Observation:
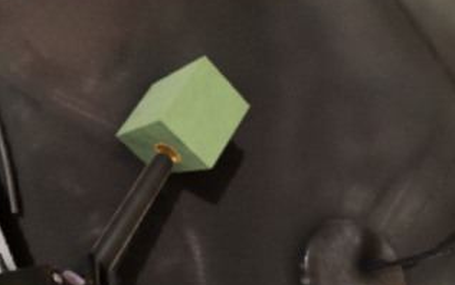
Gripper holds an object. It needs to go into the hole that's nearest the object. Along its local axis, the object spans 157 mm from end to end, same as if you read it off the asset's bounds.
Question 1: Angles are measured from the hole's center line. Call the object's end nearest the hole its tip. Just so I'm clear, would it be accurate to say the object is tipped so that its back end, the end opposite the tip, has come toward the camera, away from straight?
Yes

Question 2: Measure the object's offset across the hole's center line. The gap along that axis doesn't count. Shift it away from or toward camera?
Toward

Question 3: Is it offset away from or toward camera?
Away

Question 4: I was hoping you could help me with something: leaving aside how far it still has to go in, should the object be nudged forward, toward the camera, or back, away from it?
forward
